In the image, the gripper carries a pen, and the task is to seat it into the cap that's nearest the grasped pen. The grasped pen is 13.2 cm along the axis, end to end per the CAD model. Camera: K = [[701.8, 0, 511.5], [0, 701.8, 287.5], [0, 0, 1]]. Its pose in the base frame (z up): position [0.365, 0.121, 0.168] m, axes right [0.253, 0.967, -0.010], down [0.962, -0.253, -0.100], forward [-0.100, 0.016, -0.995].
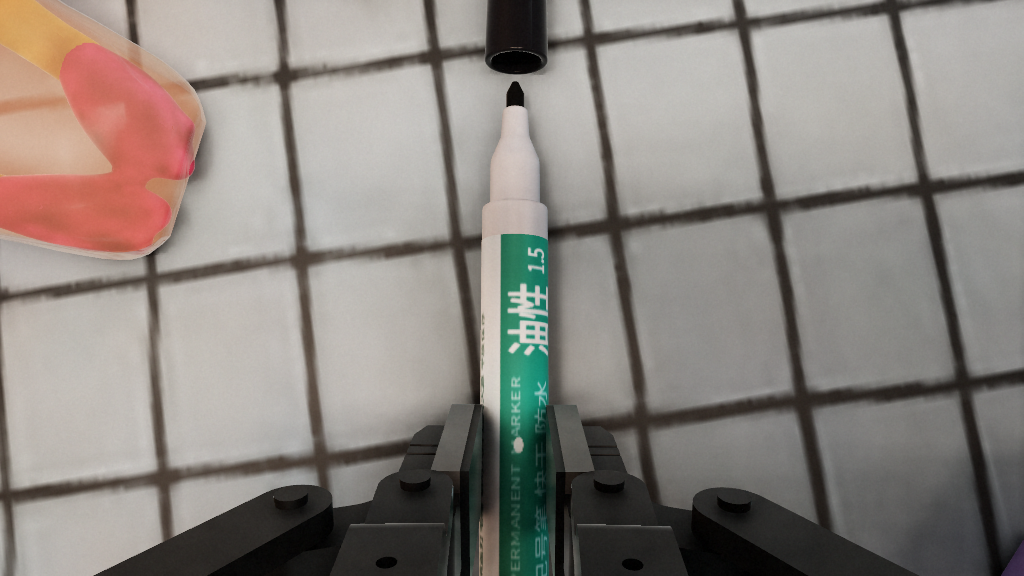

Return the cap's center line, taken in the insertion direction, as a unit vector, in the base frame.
[-0.96, 0.26, 0.00]

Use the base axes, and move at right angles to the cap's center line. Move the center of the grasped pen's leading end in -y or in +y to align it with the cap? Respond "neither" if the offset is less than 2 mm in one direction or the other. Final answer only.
neither

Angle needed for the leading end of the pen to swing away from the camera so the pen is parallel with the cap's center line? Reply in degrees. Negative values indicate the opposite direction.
-4

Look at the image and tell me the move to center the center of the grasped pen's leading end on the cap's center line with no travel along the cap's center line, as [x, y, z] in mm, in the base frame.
[0.1, 0.2, 2.7]

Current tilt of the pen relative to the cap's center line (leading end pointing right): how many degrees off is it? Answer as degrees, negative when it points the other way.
0

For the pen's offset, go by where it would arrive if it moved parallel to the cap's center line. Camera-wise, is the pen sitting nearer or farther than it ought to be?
farther

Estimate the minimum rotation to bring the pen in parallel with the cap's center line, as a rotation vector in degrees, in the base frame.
[1, 4, -1]

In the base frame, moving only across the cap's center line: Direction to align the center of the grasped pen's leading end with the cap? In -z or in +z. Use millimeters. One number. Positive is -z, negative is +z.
-3

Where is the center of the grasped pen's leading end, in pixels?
(515, 82)

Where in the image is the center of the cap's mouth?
(516, 62)

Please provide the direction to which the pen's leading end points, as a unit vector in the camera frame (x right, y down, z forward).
[0.00, -0.98, 0.17]

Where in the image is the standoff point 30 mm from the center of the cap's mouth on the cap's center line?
(514, 186)

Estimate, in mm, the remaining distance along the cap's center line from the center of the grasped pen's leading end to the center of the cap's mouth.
4 mm

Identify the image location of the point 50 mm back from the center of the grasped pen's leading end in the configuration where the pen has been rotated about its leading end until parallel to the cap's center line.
(513, 288)
